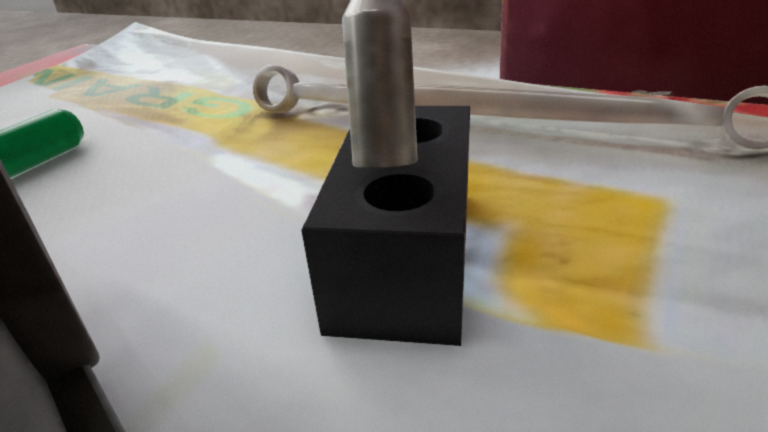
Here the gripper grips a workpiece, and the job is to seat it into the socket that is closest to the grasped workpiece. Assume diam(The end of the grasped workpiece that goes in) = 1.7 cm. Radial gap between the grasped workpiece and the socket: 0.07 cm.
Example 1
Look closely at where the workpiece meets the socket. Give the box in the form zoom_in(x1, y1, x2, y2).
zoom_in(290, 0, 550, 260)
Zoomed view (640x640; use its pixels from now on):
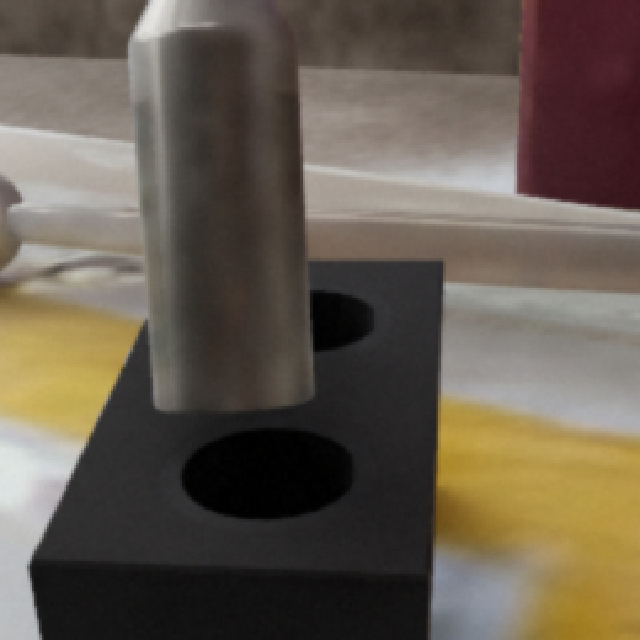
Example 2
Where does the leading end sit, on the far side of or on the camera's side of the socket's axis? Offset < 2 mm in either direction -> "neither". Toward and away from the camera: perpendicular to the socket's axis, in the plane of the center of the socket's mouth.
far side
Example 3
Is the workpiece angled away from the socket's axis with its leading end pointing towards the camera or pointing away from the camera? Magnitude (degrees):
22 degrees towards
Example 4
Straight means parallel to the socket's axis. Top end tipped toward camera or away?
away
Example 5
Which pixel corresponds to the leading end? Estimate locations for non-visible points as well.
x=234, y=403
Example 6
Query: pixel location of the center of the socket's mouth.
x=268, y=471
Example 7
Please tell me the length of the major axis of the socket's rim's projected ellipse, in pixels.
177
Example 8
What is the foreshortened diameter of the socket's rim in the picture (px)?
91
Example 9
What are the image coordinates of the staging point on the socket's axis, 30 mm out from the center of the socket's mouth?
x=253, y=192
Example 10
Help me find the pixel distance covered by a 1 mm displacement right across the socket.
9.6
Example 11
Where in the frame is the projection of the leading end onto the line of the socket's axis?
x=265, y=423
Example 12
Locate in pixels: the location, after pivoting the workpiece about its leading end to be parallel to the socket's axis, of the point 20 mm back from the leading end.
x=221, y=221
